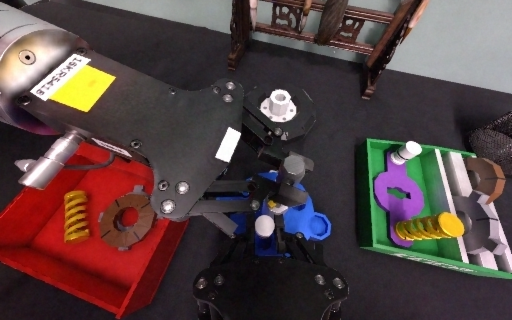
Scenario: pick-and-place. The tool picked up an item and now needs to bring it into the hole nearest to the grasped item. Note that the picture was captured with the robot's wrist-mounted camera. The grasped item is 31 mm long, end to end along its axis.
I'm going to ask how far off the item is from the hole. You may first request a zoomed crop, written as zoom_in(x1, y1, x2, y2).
zoom_in(230, 180, 330, 280)
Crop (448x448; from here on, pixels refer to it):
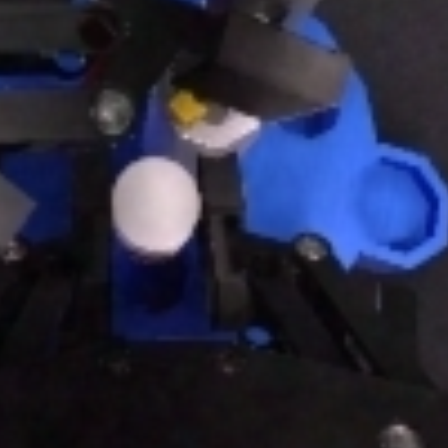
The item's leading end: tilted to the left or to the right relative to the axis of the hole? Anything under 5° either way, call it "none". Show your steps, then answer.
Leading end at (150, 222)
30 mm back along its center line: (155, 203)
If it were straight, that would be at (157, 206)
The difference has a component of 1.8 px to the left
At about 4.93 px/mm, that's 1.8 / 4.93 = 0.4 mm
Its back end leans asin(0.4 / 30) = 1° that way, so its leading end points to the right
Answer: none
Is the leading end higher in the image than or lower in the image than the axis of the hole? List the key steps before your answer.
Leading end at (150, 222), hole at (154, 271)
Gap along the axis ≈ 12.7 mm
Pushed straight in, it lands at (147, 227)
Its miss has a component of 43.4 px toward the top of the picture
Scale that way ≈ 4.38 px/mm
Offset = 43.4 / 4.38 = 9.9 mm
Answer: Higher
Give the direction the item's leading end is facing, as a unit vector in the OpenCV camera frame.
[0.00, 0.47, 0.88]
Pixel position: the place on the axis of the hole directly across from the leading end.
(157, 268)
